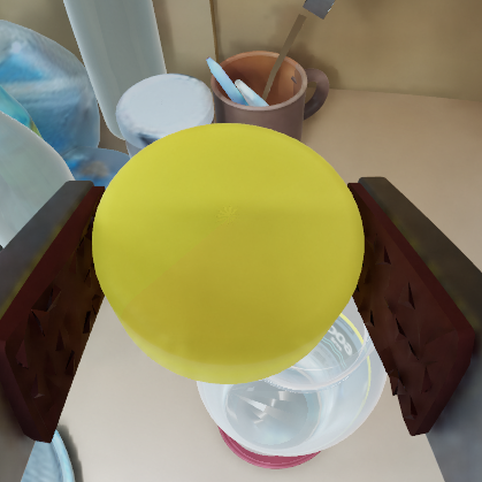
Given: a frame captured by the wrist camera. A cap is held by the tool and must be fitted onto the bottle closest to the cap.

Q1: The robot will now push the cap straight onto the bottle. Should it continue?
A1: No. Swing the cap's rear end 5° to the left, pivoting on its leading end. Move the cap 18.0 mm to the right and 6.6 mm further from the camera. Then slide it straight on.
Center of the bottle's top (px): (313, 301)
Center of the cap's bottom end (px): (226, 269)
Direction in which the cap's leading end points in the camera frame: [0.01, 0.62, 0.79]
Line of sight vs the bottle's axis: 23°
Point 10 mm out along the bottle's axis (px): (319, 284)
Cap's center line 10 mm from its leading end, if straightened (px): (222, 240)
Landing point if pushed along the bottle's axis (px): (233, 319)
